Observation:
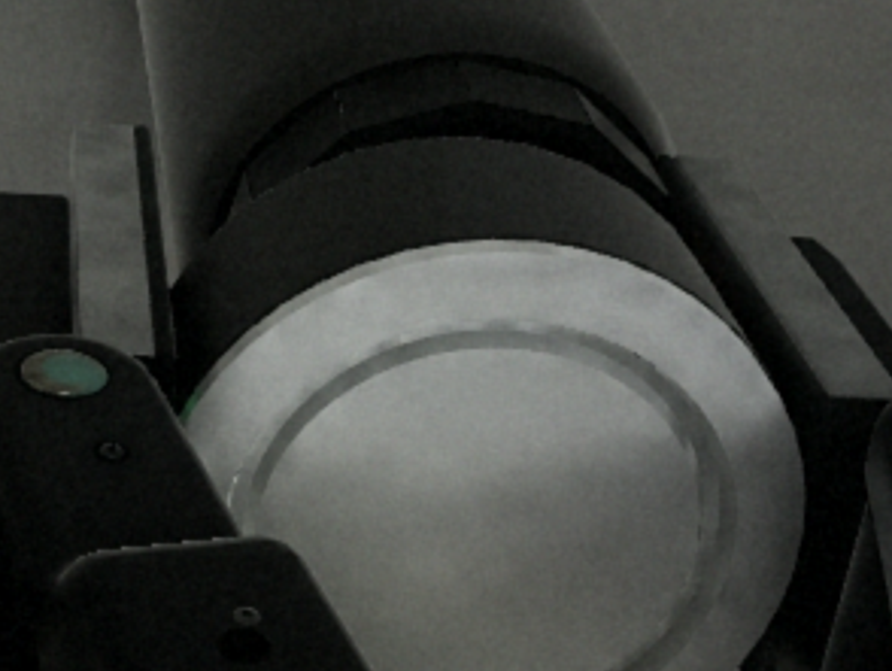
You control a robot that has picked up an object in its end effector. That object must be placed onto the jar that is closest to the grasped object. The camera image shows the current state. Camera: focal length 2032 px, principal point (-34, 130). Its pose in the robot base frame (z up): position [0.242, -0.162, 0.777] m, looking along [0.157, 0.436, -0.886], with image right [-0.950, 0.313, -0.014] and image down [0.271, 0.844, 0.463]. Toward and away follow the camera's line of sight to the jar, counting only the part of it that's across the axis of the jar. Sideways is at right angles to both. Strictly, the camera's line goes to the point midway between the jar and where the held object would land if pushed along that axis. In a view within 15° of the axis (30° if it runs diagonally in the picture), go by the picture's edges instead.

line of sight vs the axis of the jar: 35 degrees
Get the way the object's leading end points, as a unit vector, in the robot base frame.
[0.00, 0.06, -1.00]
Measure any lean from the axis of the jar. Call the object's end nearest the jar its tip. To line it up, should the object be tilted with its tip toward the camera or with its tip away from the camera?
Tilt it 3° with its tip toward the camera.
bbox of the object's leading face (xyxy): [137, 135, 722, 635]
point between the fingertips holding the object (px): (378, 245)
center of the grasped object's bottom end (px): (428, 400)
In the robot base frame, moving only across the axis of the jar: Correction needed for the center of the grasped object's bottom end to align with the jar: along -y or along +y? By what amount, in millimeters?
+y, 2 mm
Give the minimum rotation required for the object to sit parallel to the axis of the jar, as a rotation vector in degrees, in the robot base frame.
[-3, 0, 0]
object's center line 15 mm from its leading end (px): (470, 524)
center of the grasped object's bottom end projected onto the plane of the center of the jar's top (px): (397, 303)
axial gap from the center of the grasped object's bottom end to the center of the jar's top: 13 mm
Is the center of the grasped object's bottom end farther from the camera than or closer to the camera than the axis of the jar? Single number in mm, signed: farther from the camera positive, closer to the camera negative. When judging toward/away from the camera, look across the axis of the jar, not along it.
-2
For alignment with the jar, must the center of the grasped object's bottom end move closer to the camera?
no
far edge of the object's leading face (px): (506, 622)
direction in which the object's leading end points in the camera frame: [0.03, -0.41, 0.91]
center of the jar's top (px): (454, 309)
